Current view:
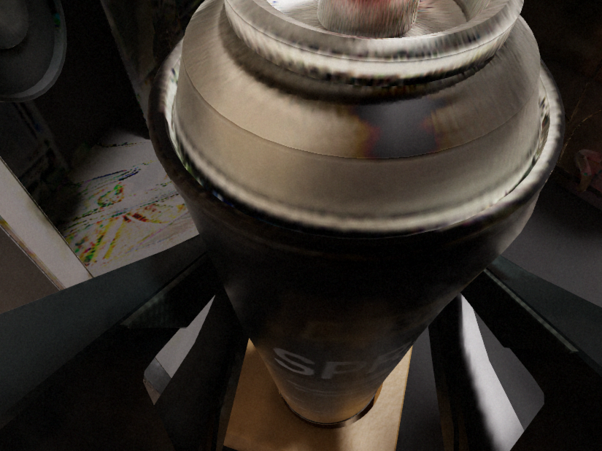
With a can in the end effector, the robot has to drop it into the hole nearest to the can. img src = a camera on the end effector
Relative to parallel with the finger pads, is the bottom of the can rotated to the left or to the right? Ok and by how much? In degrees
left, 1 degree

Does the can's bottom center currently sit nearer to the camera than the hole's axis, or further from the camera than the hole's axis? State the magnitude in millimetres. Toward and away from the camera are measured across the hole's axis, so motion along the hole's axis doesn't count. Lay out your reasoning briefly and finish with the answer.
Bottom at [328, 363], hole at [330, 366]
Gap along the axis ≈ 2.8 mm
Pushed straight in, it lands at [328, 365]
Its miss has a component of 1.6 px further from the camera
Scale that way ≈ 2.06 px/mm
Offset = 1.6 / 2.06 = 0.8 mm
Final answer: further, 0.8 mm

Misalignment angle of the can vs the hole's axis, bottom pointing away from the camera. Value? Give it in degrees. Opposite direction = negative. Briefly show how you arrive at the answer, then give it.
Bottom at [328, 363]
50 mm back along its center line: [332, 333]
If it were straight, that would be at [333, 319]
The difference has a component of 14.2 px nearer to the camera
At about 2.49 px/mm, that's 14.2 / 2.49 = 5.7 mm
Its rear end leans asin(5.7 / 50) = 7° that way, so its bottom points further from the camera
Final answer: 7
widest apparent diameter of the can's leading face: 114 px
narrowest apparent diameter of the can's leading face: 106 px
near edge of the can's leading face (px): [322, 424]
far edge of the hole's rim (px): [335, 315]
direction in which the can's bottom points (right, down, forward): [-0.06, 0.55, 0.83]
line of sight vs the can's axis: 12 degrees
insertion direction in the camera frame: [-0.06, 0.64, 0.77]
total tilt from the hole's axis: 7 degrees
